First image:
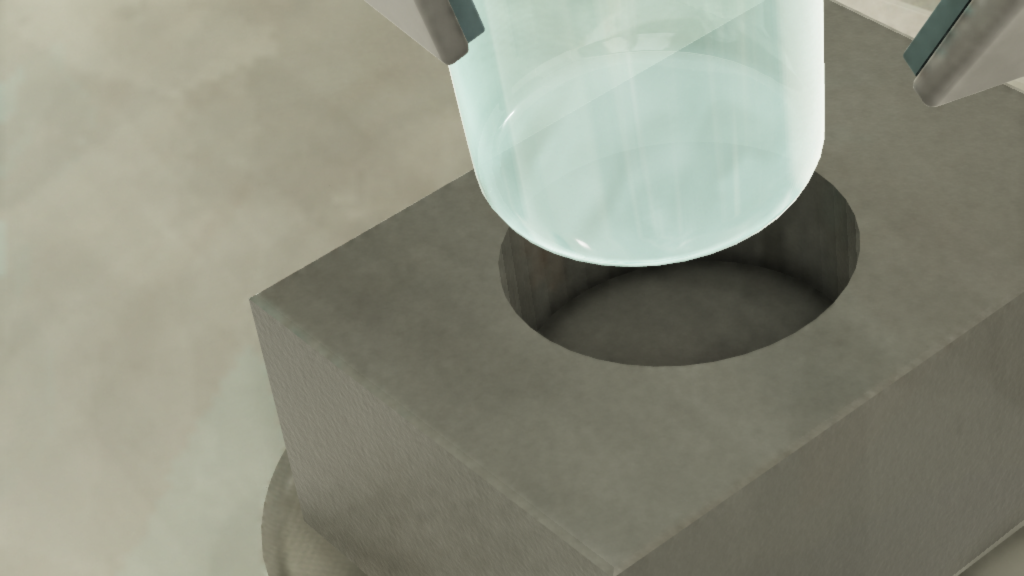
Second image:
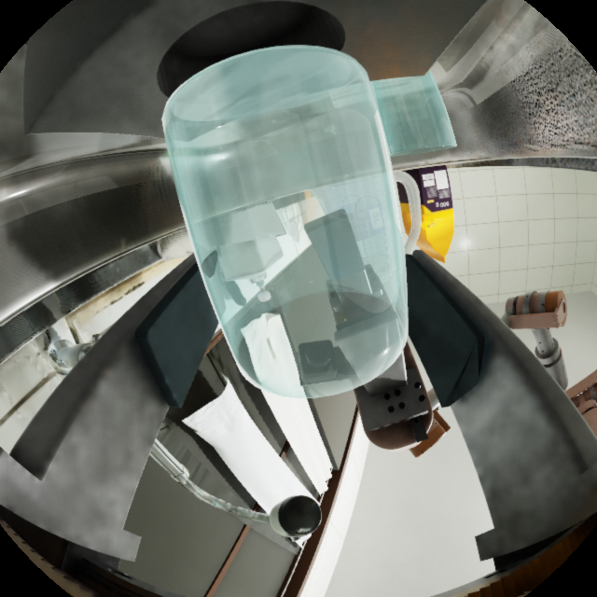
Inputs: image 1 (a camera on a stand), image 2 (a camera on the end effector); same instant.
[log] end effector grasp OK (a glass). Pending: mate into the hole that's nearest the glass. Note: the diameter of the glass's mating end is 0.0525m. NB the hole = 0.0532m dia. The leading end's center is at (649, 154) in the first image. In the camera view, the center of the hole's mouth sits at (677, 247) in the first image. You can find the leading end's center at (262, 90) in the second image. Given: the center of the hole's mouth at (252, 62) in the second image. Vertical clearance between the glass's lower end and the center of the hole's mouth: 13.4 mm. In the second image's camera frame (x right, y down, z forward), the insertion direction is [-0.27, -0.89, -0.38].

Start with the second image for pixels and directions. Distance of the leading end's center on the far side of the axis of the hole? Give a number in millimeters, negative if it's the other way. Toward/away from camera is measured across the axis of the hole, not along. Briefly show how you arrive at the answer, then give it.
The second image: leading end at (262, 90), hole at (252, 62)
The first image: leading end at (649, 154), hole at (677, 247)
Let g be the gap along the axis, d the offset away from the second image's camera, and s the offset to the right in the second image
s ≈ 0.2 mm
In the second image it looks 8.3 mm out along the axis: 0.86 g + 0.52 d = 8.3
In the first image it looks 13.9 mm out along the axis: 0.79 g - 0.54 d + 0.29 s = 13.9
Solving: g = 13.3 mm, d = -6.1 mm
So: -6.1
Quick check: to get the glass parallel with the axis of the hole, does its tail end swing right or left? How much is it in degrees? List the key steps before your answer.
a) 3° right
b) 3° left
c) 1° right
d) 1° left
Leading end at (262, 90)
50 mm back along its center line: (305, 269)
If it were straight, that would be at (315, 271)
The difference has a component of 9.4 px left
At about 3.69 px/mm, that's 9.4 / 3.69 = 2.5 mm
Its tail end leans asin(2.5 / 50) = 3° that way, so its leading end points right
So: a
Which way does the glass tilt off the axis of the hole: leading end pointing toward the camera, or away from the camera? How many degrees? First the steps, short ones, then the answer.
If it were straight, the glass would be seen about 66° from end-on
It's seen about 70° from end-on
Its tail end leans 70 - 66 = 4° away from the camera, so its leading end points toward the camera
So: 4° toward
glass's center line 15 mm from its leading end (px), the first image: (639, 74)
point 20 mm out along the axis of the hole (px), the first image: (666, 137)
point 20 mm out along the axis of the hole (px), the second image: (270, 119)
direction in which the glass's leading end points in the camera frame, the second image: [-0.22, -0.87, -0.44]
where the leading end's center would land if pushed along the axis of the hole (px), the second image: (250, 52)
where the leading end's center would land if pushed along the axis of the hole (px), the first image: (657, 226)
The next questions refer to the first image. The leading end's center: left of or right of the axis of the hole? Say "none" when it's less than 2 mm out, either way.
left
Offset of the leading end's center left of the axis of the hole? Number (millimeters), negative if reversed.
2.7
